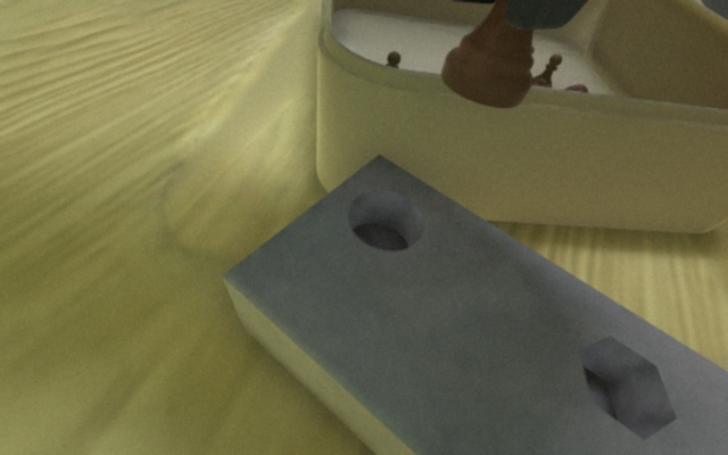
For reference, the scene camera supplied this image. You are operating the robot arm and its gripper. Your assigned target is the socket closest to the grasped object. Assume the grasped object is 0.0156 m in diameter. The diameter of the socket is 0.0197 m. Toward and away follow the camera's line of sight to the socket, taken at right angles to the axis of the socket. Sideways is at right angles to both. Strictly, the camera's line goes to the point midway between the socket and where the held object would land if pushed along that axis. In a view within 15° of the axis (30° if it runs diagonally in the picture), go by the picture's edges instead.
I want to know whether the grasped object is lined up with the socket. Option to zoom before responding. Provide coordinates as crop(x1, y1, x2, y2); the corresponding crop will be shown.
crop(210, 0, 600, 390)
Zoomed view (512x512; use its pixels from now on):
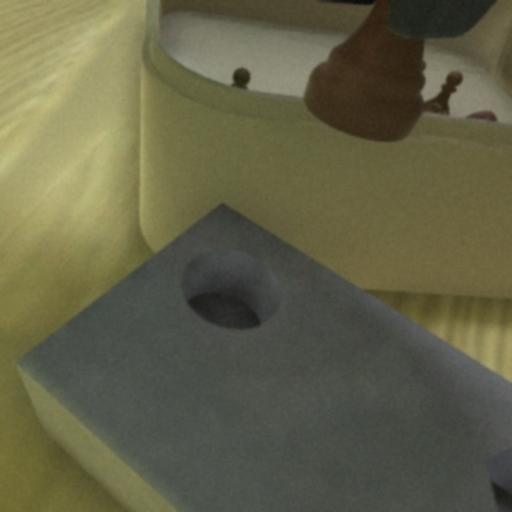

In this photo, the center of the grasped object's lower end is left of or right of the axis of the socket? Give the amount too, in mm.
Right, 8.7 mm

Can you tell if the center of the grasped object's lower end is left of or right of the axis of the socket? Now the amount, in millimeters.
Right, 8.7 mm

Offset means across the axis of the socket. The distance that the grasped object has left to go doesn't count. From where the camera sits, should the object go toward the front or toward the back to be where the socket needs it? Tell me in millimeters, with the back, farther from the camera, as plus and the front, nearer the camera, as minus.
-7.6 mm

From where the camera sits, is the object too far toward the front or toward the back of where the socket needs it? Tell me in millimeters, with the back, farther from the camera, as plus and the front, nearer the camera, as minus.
+7.6 mm

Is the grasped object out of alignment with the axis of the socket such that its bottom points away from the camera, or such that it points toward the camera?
Toward

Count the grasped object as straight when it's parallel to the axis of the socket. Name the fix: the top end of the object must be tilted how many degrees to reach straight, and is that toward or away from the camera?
8 degrees toward the camera

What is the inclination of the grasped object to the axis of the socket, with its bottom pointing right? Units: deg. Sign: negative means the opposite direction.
-1
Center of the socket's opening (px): (231, 286)
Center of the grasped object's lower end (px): (355, 115)
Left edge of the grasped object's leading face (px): (301, 98)
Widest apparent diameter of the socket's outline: 102 px
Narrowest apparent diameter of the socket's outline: 77 px
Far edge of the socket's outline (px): (246, 253)
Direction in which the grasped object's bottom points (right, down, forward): [-0.19, 0.68, 0.70]
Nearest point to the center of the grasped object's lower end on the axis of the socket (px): (282, 122)
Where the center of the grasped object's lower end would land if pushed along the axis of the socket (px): (283, 275)
